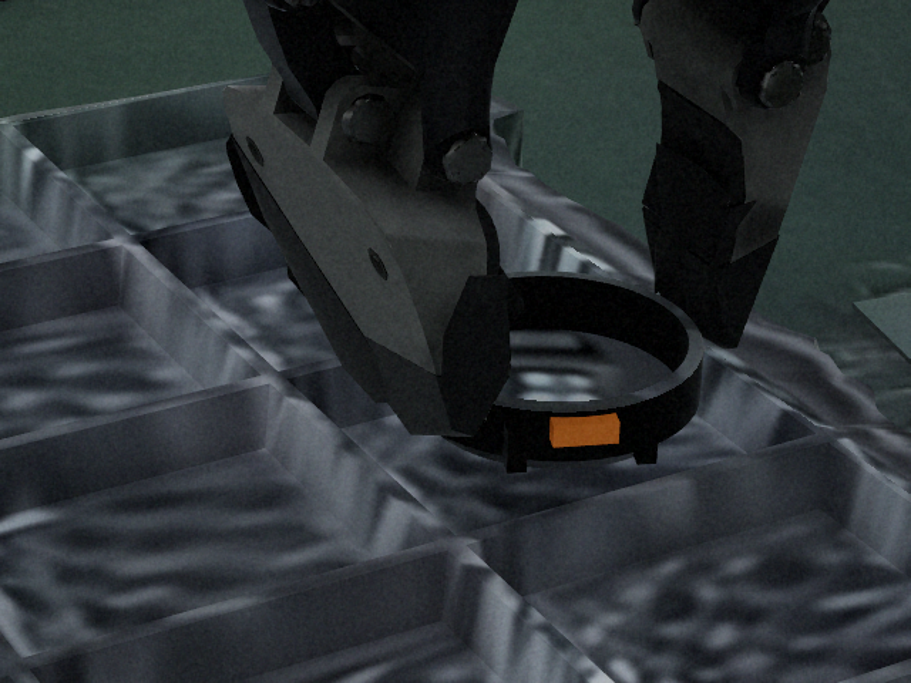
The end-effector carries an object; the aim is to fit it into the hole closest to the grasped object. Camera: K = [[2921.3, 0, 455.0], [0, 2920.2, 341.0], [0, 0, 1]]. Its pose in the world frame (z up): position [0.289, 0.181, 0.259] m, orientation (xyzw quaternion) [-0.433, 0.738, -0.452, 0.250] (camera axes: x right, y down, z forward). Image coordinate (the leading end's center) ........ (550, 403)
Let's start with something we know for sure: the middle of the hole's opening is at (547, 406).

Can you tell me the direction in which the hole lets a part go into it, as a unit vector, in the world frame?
[0.00, 0.00, -1.00]

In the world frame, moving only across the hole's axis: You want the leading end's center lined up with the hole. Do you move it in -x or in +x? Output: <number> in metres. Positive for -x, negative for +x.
-0.0058

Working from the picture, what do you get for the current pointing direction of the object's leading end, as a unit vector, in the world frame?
[0.00, 0.00, -1.00]

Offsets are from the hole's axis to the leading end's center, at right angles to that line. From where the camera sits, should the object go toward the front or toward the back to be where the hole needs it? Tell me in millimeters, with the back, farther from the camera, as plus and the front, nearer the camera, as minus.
+6.7 mm

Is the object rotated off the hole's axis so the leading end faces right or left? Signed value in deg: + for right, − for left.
0.0

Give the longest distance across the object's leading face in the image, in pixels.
279

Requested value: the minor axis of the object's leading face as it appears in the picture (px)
134

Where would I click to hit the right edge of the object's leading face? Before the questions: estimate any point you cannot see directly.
(689, 409)

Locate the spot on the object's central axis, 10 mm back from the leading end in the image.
(552, 347)

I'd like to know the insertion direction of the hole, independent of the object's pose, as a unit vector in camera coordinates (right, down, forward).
[-0.02, 0.88, 0.47]

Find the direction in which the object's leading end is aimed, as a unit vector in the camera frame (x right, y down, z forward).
[-0.02, 0.89, 0.46]

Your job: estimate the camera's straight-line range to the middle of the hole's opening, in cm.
46.9 cm

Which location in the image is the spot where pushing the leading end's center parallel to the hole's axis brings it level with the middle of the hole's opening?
(549, 427)

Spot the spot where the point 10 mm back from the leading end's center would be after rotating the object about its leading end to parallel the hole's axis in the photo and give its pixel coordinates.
(552, 347)

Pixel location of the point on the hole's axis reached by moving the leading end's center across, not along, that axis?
(548, 383)
